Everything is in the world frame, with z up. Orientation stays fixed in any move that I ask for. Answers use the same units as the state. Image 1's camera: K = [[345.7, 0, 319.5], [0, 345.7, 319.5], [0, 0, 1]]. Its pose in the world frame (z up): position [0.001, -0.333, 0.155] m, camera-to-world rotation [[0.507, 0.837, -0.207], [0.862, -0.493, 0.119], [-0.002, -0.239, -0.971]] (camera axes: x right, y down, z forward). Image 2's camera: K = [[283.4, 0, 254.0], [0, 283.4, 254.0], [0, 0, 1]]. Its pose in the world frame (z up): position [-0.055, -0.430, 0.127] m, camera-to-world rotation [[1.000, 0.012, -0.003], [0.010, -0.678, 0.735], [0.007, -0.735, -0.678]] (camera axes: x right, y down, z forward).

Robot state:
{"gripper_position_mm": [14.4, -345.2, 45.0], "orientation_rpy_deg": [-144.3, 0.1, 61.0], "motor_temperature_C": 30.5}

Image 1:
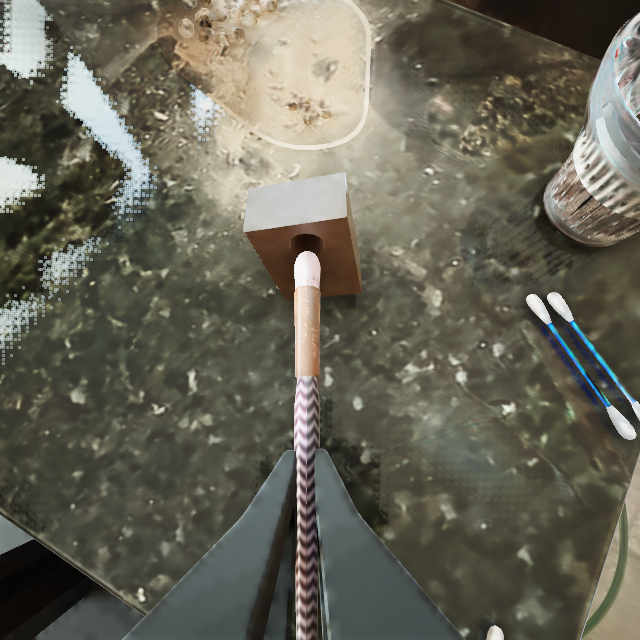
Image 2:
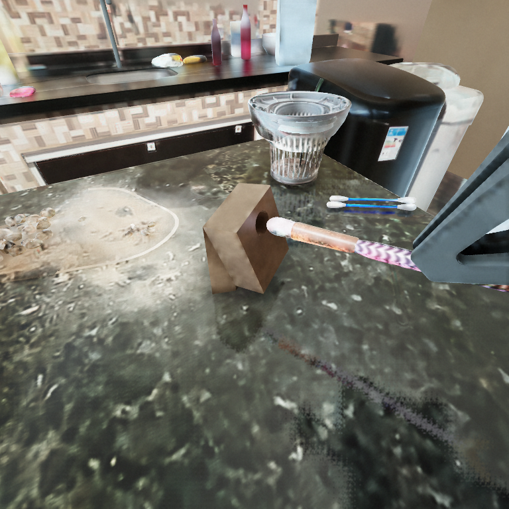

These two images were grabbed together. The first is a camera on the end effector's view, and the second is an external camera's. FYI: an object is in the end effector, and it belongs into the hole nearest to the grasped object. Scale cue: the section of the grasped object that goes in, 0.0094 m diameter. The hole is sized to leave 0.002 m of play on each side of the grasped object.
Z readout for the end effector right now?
45.0 mm

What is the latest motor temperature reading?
30.5 C

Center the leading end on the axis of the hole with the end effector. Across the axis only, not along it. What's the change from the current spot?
[-0.2, -0.2, 0.2]
